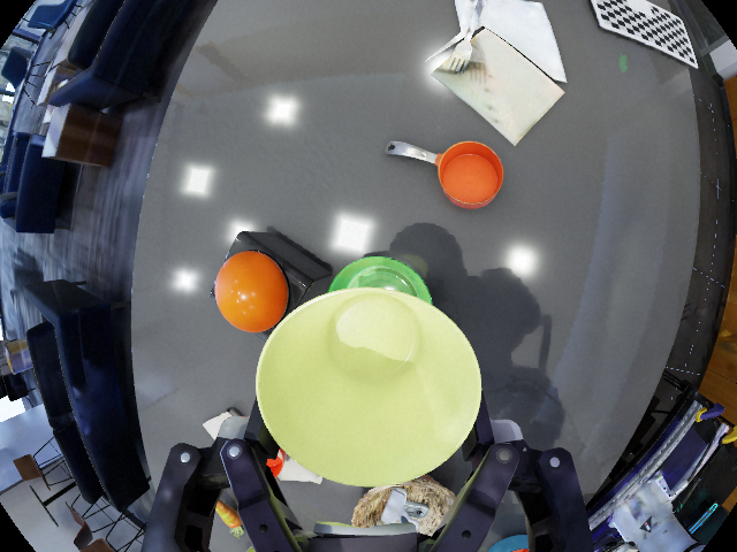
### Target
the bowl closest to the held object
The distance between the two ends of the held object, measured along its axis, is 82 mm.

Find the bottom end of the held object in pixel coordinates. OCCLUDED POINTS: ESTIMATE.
[373, 338]
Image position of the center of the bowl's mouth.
[378, 311]
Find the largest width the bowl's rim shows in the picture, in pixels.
106 px
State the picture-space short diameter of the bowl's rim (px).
101 px
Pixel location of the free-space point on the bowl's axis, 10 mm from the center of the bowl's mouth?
[376, 313]
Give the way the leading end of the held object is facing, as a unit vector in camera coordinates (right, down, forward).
[0.04, -0.06, 1.00]
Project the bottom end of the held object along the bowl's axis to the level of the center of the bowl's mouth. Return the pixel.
[393, 298]
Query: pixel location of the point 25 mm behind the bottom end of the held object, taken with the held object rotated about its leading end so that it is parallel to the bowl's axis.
[366, 352]
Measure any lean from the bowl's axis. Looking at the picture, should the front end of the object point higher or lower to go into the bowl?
higher
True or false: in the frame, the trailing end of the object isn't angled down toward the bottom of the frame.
True
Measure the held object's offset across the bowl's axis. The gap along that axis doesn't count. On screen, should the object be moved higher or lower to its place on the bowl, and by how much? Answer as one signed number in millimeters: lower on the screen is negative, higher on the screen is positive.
-14.7 mm
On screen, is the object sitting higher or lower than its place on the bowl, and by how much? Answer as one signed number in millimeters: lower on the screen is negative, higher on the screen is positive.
+14.7 mm
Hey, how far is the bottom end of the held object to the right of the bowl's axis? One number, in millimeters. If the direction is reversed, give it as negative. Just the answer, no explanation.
16.6
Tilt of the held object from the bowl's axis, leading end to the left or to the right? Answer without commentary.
Left
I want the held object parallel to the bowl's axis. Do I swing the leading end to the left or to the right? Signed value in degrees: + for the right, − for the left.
6.8
